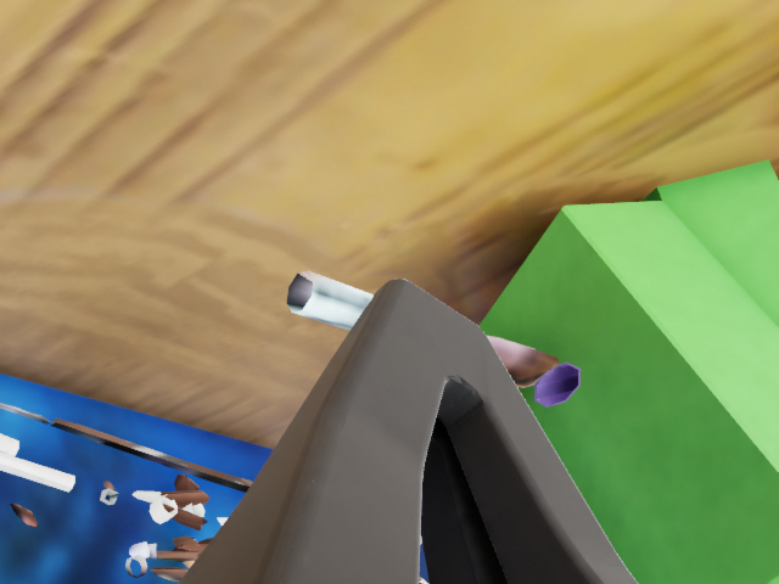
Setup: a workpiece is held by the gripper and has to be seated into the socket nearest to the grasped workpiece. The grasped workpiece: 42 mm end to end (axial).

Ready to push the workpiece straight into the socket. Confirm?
Not yet. Tilt the workpiece's rear end 20 degrees down in the image and 8 degrees farther from the camera, pivoting on its leading end. Move the workpiece 1.6 mm down in the image and 0.7 mm farther from the camera. Then push it straight in.
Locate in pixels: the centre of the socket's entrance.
x=556, y=385
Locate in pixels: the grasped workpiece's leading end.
x=545, y=375
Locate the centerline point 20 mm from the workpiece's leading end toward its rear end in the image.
x=442, y=340
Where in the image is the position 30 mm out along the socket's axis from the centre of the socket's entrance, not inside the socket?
x=384, y=425
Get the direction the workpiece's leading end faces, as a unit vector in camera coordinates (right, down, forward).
[0.74, 0.27, 0.62]
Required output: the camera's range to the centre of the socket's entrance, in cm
12.4 cm
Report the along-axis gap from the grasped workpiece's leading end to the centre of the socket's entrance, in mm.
2.6
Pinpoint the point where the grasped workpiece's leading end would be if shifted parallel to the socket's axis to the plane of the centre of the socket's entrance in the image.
x=557, y=373
